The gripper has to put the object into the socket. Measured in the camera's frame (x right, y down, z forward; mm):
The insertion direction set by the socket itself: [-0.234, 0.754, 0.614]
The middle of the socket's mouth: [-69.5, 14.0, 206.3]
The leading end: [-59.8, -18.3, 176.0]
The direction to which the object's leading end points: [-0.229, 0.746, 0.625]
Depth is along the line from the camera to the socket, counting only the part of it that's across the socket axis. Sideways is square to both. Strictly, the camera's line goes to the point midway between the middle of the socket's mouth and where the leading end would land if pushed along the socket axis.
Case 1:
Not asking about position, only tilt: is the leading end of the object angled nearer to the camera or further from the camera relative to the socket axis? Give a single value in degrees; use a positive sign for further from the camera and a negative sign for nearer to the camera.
+1
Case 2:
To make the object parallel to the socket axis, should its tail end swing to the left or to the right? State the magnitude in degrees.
0°
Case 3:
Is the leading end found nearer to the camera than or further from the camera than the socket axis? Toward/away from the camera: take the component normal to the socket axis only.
Nearer
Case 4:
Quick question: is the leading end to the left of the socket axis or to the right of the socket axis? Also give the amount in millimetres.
Left, 2 mm
